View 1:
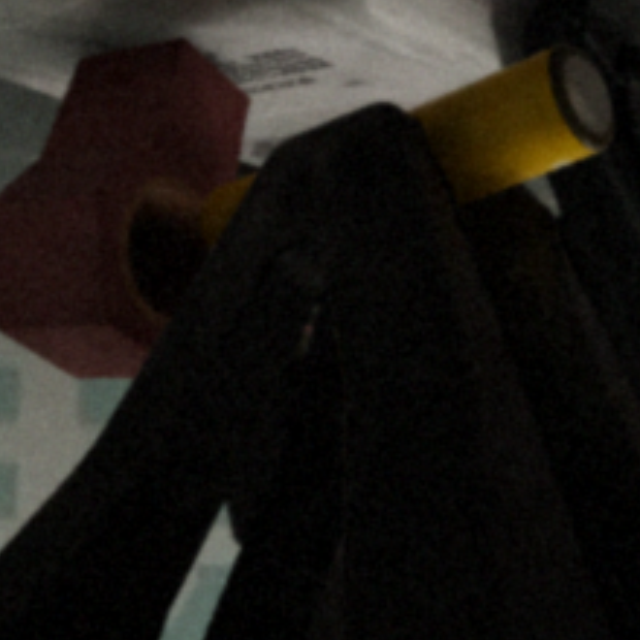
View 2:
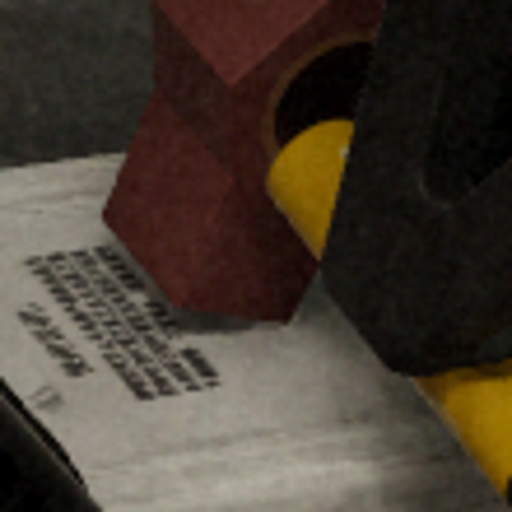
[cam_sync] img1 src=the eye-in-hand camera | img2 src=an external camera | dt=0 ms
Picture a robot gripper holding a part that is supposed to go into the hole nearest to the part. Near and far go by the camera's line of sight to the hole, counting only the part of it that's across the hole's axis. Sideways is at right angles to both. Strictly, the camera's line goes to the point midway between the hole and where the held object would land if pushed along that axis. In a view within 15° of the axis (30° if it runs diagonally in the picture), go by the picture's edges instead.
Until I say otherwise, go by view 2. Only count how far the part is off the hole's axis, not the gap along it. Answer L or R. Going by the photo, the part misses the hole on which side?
L
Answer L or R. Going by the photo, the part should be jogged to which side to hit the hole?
R
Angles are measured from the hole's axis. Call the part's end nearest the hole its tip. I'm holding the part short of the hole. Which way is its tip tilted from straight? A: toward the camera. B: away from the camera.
A
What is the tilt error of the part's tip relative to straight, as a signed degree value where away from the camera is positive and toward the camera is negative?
-11°
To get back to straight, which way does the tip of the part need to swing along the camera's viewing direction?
Away from the camera
